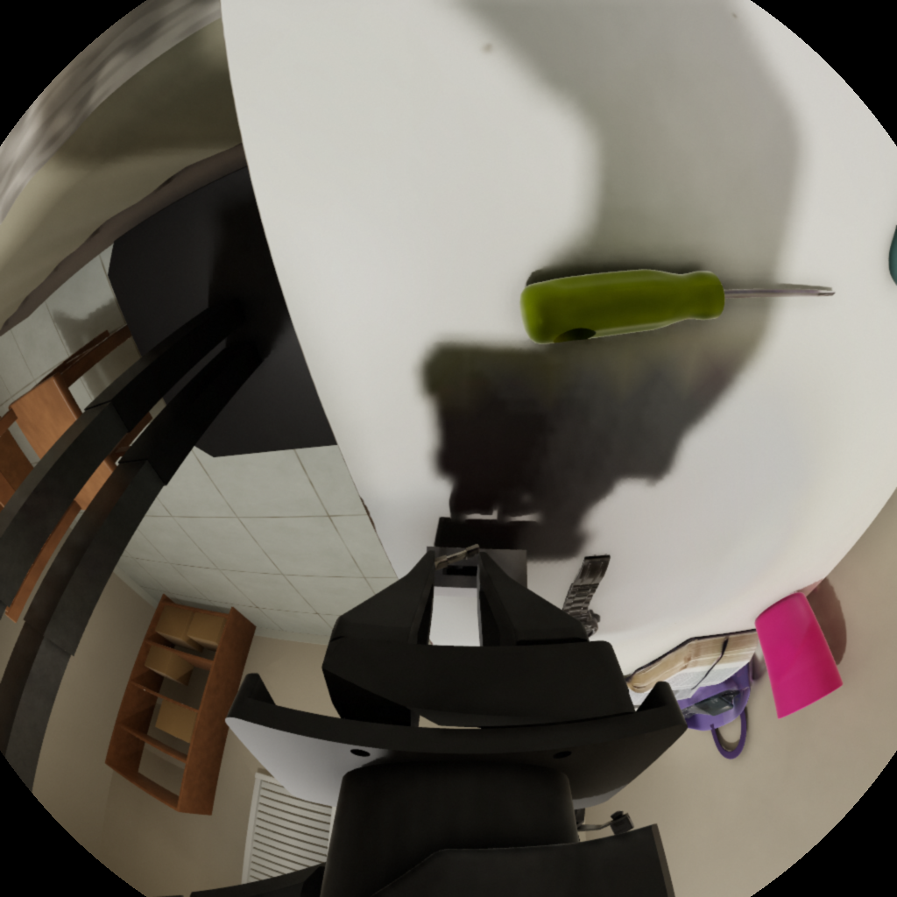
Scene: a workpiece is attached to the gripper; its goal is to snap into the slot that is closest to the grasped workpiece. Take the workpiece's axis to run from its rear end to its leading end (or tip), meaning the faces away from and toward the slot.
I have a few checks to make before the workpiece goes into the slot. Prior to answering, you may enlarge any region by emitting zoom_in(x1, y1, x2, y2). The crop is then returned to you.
zoom_in(370, 490, 510, 630)
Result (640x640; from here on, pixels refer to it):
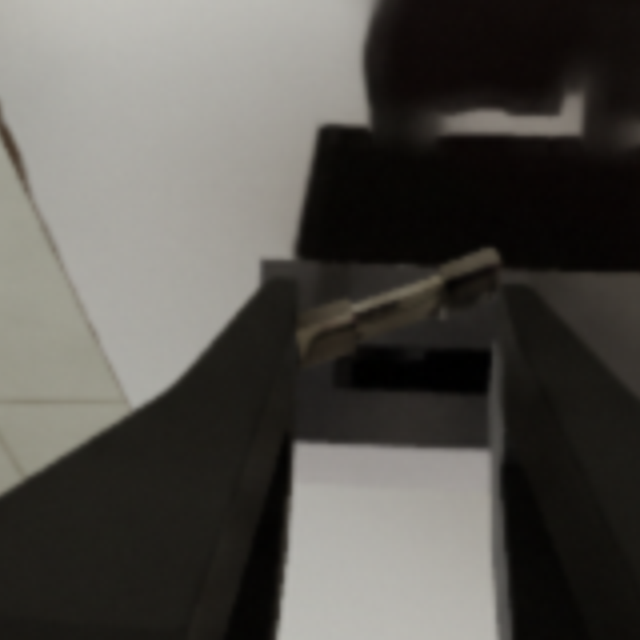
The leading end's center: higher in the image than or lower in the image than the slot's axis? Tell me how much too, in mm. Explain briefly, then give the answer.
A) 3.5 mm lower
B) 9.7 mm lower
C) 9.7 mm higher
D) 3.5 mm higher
Leading end at (392, 329), slot at (458, 371)
Gap along the axis ≈ 3.6 mm
Pushed straight in, it lands at (391, 337)
Its miss has a component of 33.7 px toward the top of the picture
Scale that way ≈ 9.55 px/mm
Offset = 33.7 / 9.55 = 3.5 mm
=> D
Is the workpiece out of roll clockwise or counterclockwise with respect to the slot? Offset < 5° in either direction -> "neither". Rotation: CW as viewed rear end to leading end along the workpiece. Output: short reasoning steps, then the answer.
Across its leading end, its midline runs from (295, 362) to (488, 295)
Matched to the slot, that would run from (288, 323) to (496, 333)
So it's rolled about 23° counterclockwise
=> counterclockwise
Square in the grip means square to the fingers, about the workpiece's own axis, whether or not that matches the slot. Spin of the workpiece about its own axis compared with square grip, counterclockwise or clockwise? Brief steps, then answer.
Across its leading end, its midline runs from (295, 362) to (488, 295)
Square in the fingers, that would run from (288, 324) to (496, 332)
So it's rolled about 23° counterclockwise
=> counterclockwise
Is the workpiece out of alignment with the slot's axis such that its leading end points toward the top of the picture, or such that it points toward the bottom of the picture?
down
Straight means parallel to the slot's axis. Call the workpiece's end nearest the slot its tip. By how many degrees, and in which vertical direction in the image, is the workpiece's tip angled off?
6° down
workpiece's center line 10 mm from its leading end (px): (397, 292)
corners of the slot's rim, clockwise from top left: (352, 346), (565, 354), (565, 394), (350, 386)
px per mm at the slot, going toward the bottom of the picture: 9.6
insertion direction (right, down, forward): [-0.03, 0.52, 0.86]
